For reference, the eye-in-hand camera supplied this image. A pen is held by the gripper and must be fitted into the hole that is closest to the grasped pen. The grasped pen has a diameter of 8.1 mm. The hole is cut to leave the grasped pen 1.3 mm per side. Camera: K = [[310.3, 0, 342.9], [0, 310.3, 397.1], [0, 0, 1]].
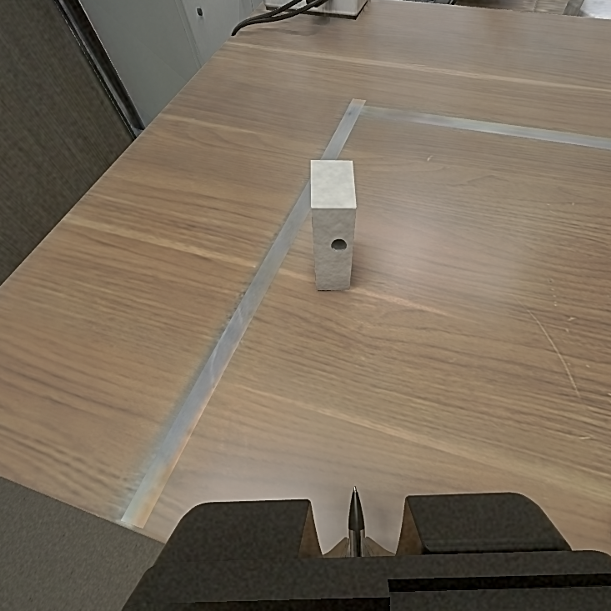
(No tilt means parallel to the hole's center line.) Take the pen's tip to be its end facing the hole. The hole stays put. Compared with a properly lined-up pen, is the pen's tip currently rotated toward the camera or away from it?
The tip is rotated 16° toward the camera.
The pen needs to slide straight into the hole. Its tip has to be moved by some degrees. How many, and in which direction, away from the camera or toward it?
16 degrees, away from the camera.
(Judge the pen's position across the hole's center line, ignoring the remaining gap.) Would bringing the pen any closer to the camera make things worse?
Yes
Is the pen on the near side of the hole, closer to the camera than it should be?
Yes
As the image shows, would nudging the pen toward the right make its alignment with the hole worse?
Yes
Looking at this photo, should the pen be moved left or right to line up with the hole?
It should be moved left.
